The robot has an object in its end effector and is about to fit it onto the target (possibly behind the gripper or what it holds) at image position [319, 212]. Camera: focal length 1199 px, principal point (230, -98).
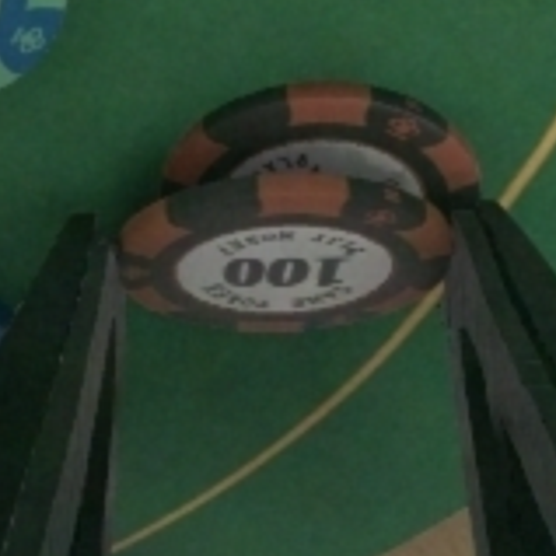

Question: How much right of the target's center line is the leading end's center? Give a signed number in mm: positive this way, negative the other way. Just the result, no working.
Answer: -4.7
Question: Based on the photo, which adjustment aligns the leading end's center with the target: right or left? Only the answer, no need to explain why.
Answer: right
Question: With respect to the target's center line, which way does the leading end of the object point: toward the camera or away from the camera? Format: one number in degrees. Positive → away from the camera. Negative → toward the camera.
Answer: -14
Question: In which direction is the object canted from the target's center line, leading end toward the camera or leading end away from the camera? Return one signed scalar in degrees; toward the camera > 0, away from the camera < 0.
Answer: 14
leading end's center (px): (282, 246)
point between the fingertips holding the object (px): (281, 240)
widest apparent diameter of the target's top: 325 px
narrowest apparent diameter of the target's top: 210 px
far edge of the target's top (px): (324, 309)
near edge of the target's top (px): (314, 97)
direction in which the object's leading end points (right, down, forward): [-0.02, -0.77, 0.64]
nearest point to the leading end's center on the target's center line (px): (322, 247)
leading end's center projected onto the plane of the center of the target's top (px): (281, 211)
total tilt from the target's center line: 14°
